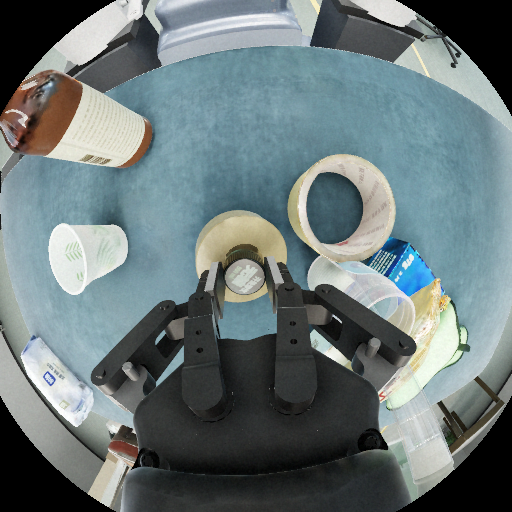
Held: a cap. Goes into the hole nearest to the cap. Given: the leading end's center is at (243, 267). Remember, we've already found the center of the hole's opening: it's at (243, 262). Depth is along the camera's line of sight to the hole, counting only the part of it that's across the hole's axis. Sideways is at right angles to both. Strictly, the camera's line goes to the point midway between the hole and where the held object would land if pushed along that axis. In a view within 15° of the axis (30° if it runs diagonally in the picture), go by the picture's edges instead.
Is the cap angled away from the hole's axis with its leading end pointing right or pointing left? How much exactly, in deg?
12 degrees right
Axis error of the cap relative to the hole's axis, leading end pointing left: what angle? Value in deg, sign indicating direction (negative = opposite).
-12
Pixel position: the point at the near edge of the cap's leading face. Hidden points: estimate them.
(234, 250)
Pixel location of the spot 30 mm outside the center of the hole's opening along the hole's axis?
(254, 280)
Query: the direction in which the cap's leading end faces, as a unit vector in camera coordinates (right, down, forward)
[-0.08, -0.41, 0.91]
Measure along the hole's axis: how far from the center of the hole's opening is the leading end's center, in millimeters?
8.8 mm
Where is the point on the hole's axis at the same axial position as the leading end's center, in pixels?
(246, 267)
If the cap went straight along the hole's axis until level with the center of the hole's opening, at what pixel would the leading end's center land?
(241, 262)
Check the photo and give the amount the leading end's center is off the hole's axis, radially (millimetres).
2.1
